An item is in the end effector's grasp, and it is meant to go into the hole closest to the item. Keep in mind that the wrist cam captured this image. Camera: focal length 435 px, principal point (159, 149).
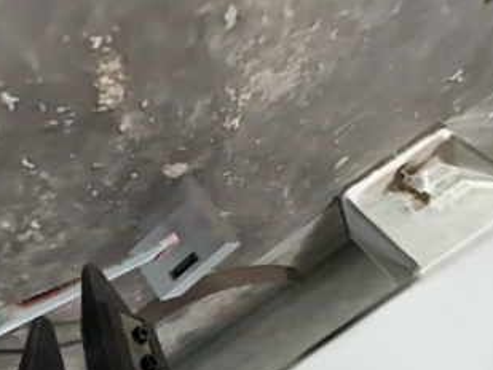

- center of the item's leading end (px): (168, 245)
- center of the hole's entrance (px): (183, 266)
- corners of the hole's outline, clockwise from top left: (169, 272), (192, 252), (197, 259), (174, 279)
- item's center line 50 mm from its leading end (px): (144, 256)
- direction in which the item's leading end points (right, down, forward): [0.30, 0.08, 0.95]
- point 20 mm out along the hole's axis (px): (172, 267)
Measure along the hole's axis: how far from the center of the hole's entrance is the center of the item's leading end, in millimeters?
Hard to tell from this far: probably 28 to 64 mm. A closer look would help.
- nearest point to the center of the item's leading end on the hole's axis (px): (164, 268)
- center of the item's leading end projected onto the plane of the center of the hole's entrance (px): (187, 245)
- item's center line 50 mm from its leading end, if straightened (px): (133, 246)
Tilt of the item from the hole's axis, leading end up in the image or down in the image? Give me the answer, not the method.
up
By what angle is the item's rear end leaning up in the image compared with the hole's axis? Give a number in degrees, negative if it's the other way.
-8
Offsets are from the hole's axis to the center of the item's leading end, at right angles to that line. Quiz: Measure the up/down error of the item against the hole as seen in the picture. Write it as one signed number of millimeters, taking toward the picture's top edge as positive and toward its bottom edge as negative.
+15.5 mm
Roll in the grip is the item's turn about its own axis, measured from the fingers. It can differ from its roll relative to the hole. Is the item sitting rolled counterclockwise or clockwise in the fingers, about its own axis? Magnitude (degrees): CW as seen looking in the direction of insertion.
clockwise, 5 deg
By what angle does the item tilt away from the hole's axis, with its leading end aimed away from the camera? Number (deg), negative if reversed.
7
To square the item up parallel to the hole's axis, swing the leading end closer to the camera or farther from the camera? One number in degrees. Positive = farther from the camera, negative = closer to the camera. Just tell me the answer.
-7
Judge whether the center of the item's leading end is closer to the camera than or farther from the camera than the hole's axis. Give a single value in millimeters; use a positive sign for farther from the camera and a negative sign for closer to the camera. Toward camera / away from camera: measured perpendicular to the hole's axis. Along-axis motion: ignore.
-4.5
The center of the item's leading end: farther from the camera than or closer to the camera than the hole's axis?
closer
